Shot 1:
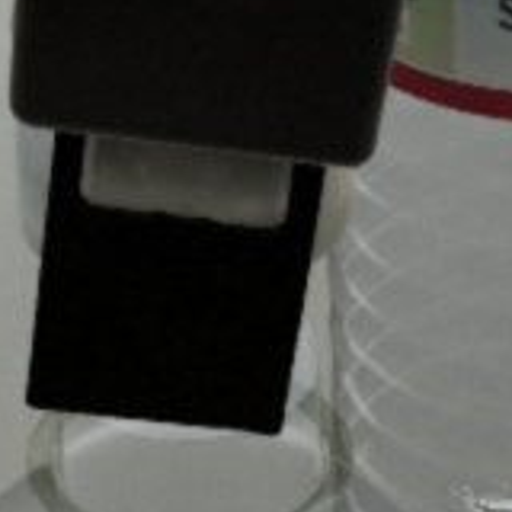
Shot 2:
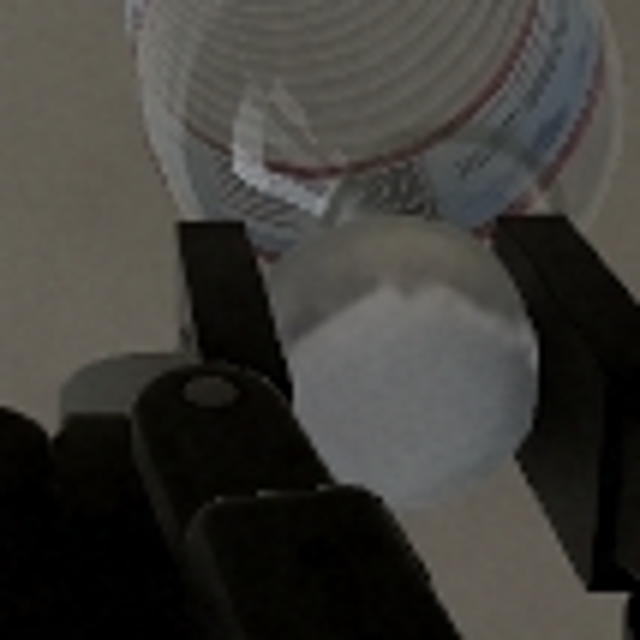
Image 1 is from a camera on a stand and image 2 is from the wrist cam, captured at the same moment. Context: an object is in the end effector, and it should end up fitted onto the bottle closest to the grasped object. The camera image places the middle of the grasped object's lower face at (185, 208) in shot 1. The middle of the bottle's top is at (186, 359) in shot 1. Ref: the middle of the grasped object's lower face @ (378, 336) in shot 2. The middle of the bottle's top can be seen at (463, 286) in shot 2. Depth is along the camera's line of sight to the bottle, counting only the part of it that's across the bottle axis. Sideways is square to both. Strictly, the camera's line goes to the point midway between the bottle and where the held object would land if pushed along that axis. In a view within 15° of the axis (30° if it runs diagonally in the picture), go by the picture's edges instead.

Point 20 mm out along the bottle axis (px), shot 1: (181, 162)
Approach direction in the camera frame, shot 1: [0.08, 0.81, 0.58]
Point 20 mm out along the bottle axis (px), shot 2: (510, 395)
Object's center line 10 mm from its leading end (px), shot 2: (397, 394)
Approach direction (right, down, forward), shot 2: [-0.01, -0.46, 0.89]
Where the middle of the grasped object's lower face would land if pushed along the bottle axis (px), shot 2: (364, 294)
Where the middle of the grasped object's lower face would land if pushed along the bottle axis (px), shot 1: (187, 287)
